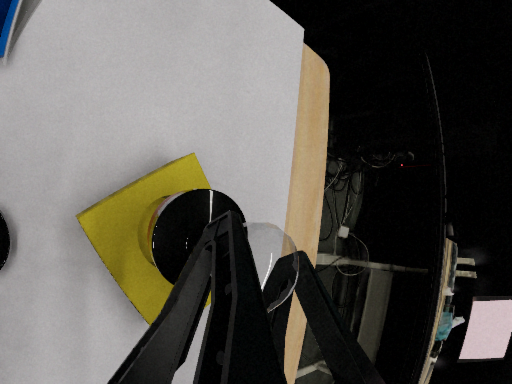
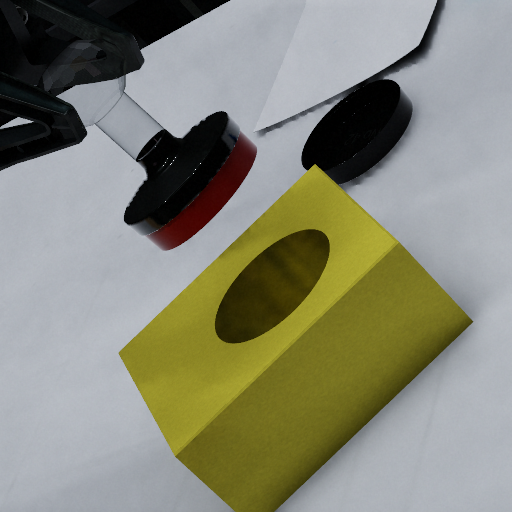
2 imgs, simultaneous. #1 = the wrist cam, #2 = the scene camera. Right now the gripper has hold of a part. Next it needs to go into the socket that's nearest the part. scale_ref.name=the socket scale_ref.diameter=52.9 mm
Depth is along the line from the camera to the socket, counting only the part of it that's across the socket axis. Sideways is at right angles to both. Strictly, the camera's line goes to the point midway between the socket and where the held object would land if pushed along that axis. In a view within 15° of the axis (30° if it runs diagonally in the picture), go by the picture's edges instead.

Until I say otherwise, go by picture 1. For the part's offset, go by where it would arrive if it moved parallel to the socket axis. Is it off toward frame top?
Yes
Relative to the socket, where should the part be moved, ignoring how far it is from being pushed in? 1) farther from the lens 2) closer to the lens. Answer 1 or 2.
1
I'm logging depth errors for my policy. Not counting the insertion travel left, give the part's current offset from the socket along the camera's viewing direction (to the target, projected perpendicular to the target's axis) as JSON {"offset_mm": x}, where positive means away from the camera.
{"offset_mm": -7.4}
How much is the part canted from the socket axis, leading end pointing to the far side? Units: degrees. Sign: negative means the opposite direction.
3
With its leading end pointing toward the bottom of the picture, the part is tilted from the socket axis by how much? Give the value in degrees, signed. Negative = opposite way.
-8
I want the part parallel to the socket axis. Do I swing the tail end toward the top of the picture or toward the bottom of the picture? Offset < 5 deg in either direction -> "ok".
Up
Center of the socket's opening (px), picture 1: [174, 233]
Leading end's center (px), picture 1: [191, 235]
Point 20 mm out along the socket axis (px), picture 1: [187, 236]
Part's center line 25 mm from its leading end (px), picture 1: [212, 246]
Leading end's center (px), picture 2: [207, 196]
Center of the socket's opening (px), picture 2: [271, 285]
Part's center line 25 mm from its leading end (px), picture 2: [155, 149]
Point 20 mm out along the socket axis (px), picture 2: [235, 249]
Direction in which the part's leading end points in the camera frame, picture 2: [0.71, 0.64, 0.29]
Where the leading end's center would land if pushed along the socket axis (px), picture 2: [279, 269]
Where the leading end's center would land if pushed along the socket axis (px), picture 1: [164, 230]
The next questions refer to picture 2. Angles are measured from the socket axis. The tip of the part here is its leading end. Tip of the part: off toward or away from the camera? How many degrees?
Toward, 8°
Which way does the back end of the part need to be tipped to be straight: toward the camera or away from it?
The back end needs to be tipped toward the camera.
